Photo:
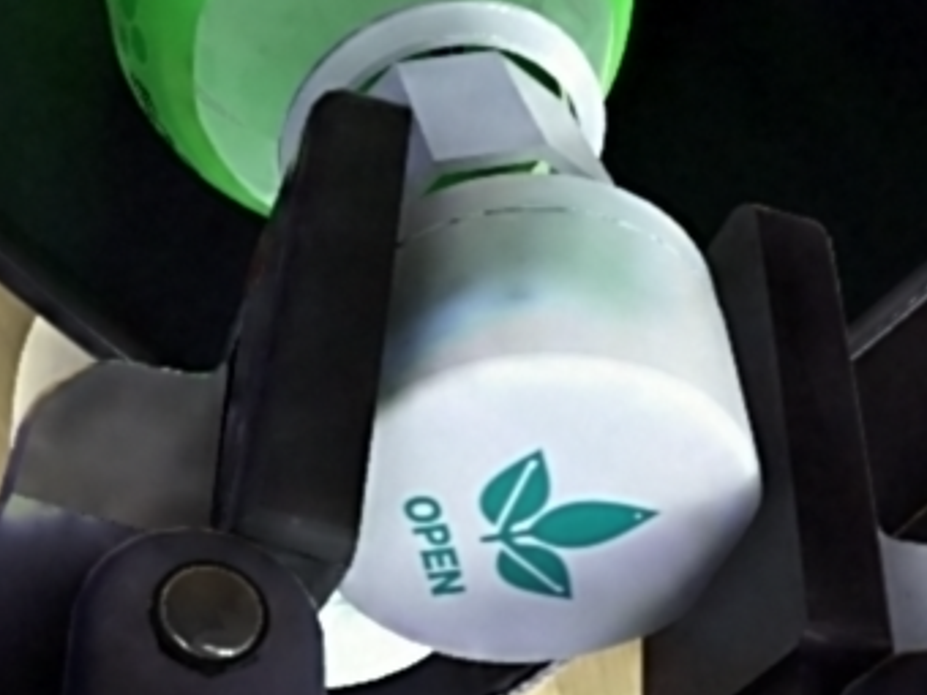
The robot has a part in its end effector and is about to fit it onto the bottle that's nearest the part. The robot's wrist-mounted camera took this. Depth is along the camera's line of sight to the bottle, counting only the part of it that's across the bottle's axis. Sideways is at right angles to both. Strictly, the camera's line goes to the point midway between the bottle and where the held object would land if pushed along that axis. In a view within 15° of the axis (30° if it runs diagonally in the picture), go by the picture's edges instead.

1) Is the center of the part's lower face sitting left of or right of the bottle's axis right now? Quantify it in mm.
0.1 mm left
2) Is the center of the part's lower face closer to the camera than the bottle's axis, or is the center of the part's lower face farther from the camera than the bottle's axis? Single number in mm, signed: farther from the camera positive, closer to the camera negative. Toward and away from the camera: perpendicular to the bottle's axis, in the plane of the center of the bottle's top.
-2.8
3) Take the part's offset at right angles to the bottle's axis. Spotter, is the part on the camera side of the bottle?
Yes
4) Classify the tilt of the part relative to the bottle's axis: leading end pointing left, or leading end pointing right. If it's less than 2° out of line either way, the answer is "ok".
Right
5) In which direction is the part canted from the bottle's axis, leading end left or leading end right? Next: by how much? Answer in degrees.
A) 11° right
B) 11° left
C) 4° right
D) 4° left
A
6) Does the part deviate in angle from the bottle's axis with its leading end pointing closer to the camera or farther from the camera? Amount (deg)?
4° farther
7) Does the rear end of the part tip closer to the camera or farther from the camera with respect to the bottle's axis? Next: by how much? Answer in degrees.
4° closer
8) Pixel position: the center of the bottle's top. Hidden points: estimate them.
(492, 265)
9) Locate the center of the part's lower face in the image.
(520, 332)
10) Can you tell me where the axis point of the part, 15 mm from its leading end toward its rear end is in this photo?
(531, 471)
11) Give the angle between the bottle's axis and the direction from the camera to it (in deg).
39
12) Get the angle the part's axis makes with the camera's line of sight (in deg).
39
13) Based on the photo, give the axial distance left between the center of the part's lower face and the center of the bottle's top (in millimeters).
12.3
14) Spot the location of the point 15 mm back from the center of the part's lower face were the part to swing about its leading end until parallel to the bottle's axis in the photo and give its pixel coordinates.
(577, 467)
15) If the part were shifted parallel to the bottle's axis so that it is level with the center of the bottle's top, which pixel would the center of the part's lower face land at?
(481, 242)
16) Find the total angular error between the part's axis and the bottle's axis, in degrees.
12
